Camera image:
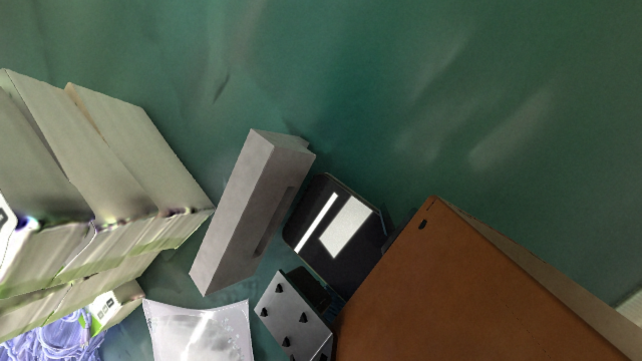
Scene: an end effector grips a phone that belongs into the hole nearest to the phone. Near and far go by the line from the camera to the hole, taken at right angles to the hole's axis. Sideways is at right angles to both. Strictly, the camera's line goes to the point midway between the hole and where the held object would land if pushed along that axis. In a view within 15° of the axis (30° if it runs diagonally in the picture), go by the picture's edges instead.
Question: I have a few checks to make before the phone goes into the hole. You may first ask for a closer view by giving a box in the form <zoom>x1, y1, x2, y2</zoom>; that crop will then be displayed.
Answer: <zoom>210, 120, 390, 300</zoom>
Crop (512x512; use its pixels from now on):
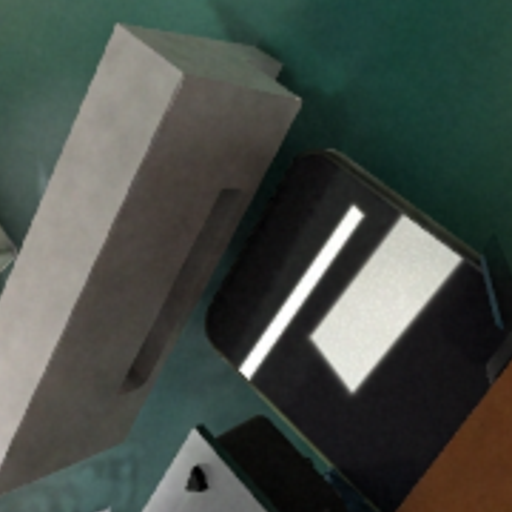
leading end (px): [255, 236]
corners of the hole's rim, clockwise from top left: [222, 188], [247, 188], [143, 386], [115, 396]
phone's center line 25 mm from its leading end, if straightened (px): [307, 282]

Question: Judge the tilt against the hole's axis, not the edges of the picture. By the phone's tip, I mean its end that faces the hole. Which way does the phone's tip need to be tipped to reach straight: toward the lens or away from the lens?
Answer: Away from the lens, by 4°.
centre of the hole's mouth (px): [179, 295]
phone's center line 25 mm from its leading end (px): [309, 282]
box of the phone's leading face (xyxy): [203, 149, 307, 315]

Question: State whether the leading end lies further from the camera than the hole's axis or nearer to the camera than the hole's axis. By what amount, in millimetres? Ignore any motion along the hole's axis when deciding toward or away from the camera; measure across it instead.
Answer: 5 mm further

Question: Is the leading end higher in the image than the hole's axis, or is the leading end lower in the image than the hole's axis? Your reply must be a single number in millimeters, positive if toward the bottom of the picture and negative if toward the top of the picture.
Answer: -30
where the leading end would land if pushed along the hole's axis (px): [249, 231]

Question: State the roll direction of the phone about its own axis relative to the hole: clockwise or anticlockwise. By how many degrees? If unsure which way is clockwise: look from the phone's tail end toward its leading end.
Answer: 1° clockwise
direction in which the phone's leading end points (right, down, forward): [-0.73, -0.56, 0.40]
